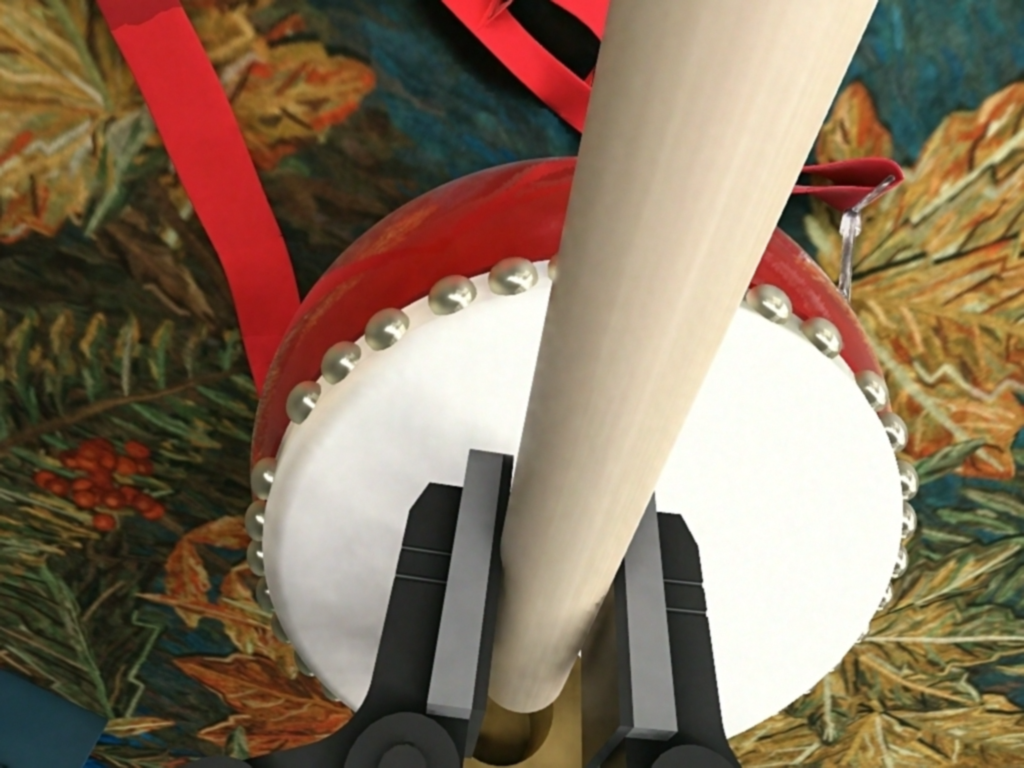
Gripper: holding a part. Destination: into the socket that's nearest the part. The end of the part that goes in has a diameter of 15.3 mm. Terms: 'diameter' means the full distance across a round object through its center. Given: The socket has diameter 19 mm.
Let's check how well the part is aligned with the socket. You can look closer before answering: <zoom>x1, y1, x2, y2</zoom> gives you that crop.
<zoom>380, 468, 680, 768</zoom>
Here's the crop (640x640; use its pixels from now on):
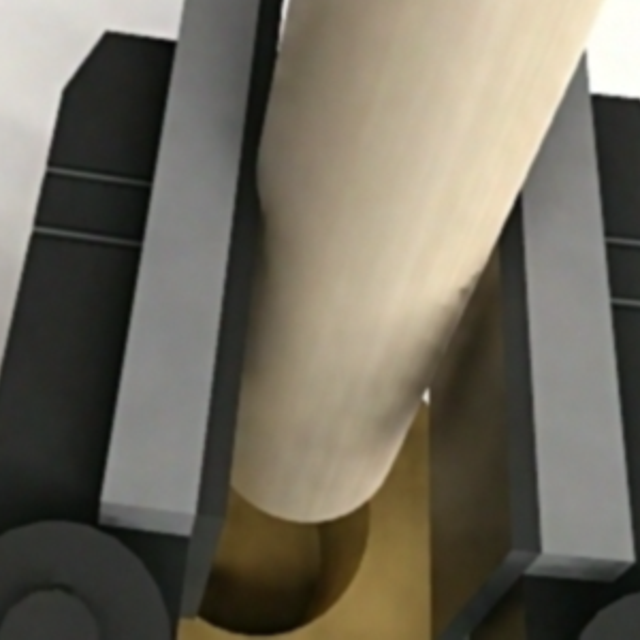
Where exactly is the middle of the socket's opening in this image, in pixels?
(256, 503)
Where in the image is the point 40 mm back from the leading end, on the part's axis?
(391, 147)
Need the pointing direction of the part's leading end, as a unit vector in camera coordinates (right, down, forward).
[-0.13, 0.72, 0.69]
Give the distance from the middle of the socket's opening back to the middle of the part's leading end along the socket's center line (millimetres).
7.0 mm
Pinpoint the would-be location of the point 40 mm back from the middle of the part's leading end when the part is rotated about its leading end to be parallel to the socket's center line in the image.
(458, 237)
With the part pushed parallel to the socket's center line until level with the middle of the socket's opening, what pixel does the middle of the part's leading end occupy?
(280, 454)
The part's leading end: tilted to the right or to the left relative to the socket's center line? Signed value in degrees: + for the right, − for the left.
5.2
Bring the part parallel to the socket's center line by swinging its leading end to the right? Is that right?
No
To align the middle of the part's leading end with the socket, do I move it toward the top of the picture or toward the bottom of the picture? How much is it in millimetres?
Down, 3.9 mm
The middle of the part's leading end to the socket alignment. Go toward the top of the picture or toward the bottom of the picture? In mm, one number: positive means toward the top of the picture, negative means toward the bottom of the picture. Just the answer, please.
-3.9
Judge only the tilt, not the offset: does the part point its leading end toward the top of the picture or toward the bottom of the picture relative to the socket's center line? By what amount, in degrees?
Down, 7.9°
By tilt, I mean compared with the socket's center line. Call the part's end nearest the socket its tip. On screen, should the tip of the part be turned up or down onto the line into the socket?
up
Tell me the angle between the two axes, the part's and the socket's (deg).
9.5°
